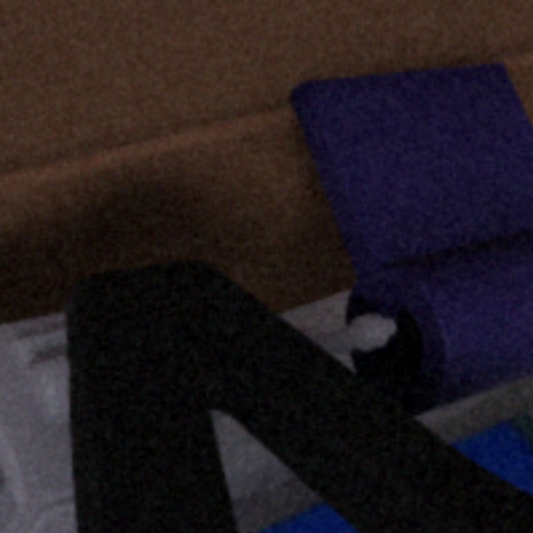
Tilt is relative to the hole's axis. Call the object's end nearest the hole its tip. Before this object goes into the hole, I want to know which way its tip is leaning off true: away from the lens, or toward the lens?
Away from the lens
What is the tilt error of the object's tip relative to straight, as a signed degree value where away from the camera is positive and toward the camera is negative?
+5°
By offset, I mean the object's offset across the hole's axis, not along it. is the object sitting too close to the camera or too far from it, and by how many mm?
too close to the camera, 3 mm
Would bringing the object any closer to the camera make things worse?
Yes
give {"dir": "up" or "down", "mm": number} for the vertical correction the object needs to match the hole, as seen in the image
{"dir": "down", "mm": 2}
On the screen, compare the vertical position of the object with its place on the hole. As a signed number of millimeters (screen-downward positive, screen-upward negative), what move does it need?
+2 mm
